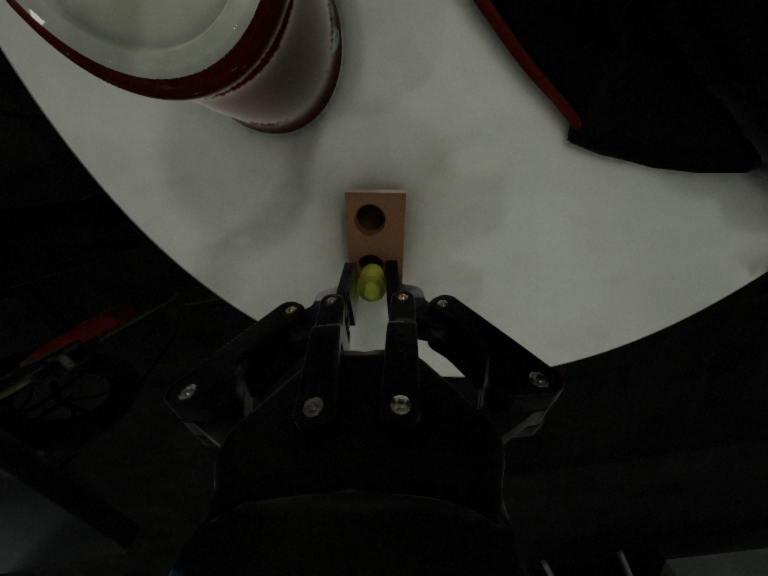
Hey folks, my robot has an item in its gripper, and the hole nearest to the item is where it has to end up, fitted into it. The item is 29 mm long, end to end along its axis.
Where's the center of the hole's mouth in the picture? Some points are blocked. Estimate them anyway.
(370, 268)

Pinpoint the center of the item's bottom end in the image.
(372, 273)

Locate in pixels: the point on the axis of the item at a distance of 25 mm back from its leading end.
(371, 289)

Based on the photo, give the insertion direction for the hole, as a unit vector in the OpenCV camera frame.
[0.00, -0.43, 0.90]

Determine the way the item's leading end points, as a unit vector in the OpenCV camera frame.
[-0.01, -0.44, 0.90]

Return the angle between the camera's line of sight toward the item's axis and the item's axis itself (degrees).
23 deg

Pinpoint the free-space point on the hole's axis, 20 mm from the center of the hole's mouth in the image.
(368, 279)

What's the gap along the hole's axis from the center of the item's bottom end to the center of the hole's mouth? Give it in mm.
2.5 mm

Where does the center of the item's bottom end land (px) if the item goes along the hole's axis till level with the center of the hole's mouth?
(372, 272)

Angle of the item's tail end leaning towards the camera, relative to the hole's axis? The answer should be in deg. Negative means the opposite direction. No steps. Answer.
-1

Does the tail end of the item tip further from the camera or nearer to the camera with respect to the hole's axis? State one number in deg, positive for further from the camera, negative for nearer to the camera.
+1

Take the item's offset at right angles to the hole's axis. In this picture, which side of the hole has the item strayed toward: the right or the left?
It has strayed toward the right.

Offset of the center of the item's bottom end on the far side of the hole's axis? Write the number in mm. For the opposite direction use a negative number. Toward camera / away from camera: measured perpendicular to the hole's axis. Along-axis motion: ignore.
+2.8
